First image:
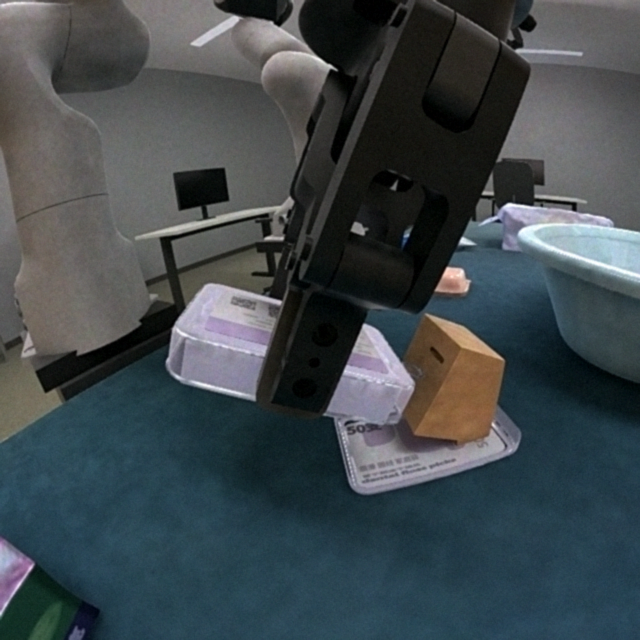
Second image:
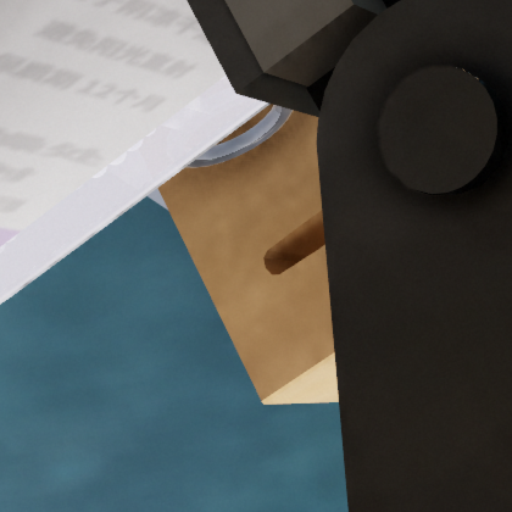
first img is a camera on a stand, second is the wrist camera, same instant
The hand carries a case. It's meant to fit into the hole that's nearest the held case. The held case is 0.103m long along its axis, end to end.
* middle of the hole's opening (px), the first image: [436, 354]
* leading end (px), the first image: [423, 373]
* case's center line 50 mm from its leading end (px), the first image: [317, 348]
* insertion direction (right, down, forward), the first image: [0.94, 0.26, 0.23]
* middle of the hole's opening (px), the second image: [320, 229]
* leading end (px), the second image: [265, 134]
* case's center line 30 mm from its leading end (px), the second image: [72, 80]
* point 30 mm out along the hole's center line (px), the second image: [135, 200]
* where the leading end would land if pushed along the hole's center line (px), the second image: [275, 136]
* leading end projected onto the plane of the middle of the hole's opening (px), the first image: [426, 373]
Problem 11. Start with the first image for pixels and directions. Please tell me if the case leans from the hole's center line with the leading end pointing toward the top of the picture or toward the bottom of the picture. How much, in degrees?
up, 1°
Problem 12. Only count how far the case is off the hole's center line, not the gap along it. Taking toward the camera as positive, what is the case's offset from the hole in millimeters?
-4 mm
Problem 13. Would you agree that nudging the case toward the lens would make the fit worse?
No
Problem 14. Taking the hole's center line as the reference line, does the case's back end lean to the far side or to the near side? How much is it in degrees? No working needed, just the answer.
far side, 1°
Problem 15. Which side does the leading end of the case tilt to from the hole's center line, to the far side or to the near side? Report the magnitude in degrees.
near side, 1°
